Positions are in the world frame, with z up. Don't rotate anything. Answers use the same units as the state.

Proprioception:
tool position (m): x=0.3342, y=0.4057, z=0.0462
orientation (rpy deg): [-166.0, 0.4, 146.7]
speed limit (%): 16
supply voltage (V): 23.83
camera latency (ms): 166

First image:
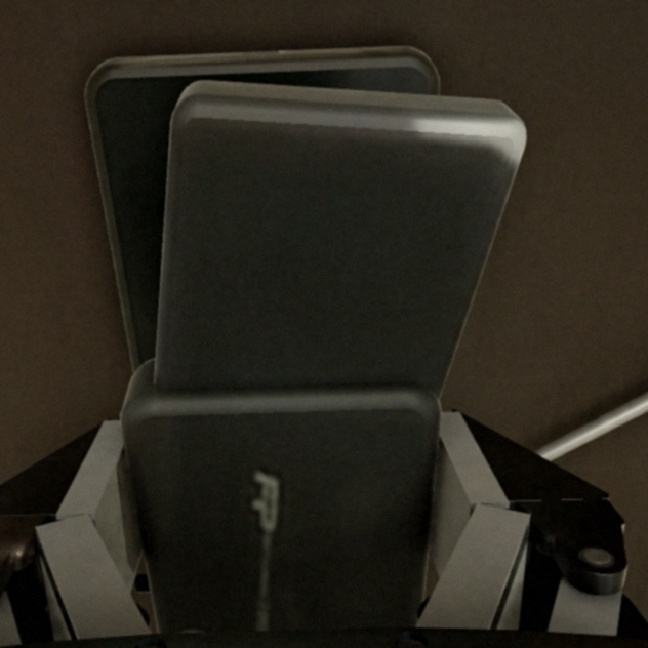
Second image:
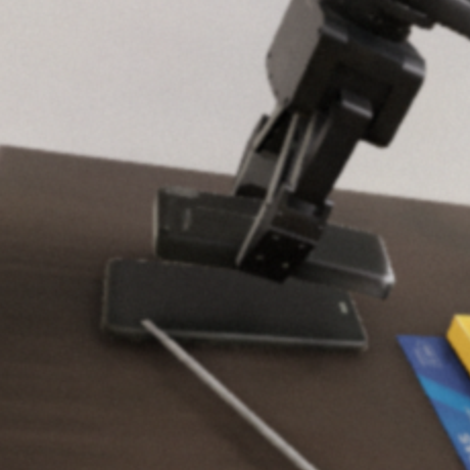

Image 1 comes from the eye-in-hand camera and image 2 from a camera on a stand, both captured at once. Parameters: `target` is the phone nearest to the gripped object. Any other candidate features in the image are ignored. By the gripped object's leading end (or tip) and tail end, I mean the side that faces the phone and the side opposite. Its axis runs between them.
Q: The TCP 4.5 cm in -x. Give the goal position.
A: x=0.2892, y=0.4057, z=0.0462
